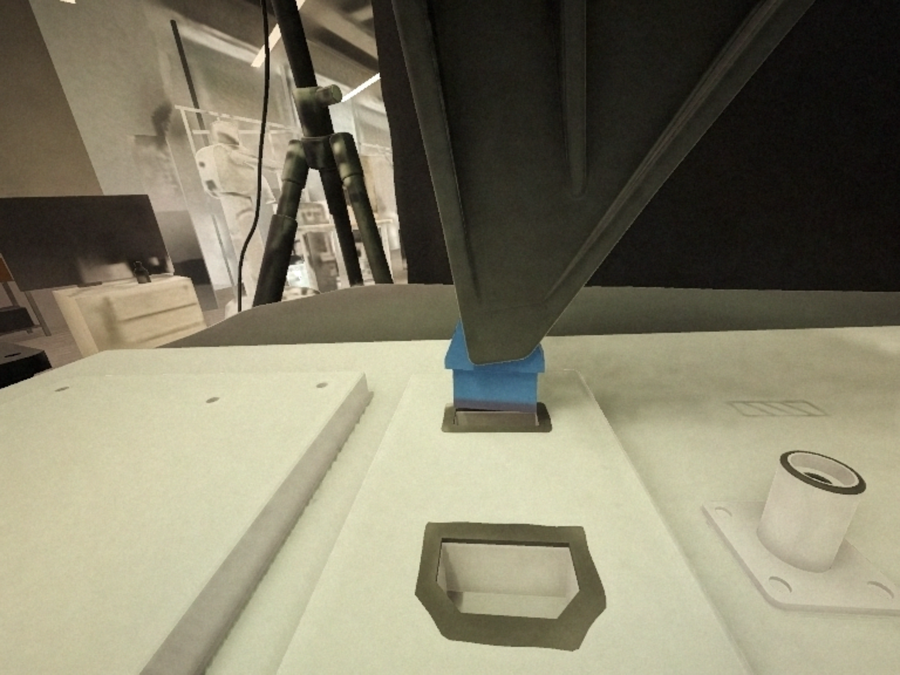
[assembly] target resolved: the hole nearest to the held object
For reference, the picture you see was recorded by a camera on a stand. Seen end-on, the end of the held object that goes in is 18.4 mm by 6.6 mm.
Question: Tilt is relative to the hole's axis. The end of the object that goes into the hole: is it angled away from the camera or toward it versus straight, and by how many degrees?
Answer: Toward the camera, 9°
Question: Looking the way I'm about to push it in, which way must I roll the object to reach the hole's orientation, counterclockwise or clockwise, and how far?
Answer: Counterclockwise, 8°.
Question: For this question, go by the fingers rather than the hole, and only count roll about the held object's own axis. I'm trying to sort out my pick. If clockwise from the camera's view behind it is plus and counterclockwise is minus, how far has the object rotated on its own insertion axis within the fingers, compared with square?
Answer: 7°
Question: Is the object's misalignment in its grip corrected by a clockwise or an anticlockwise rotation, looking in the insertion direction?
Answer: Anticlockwise
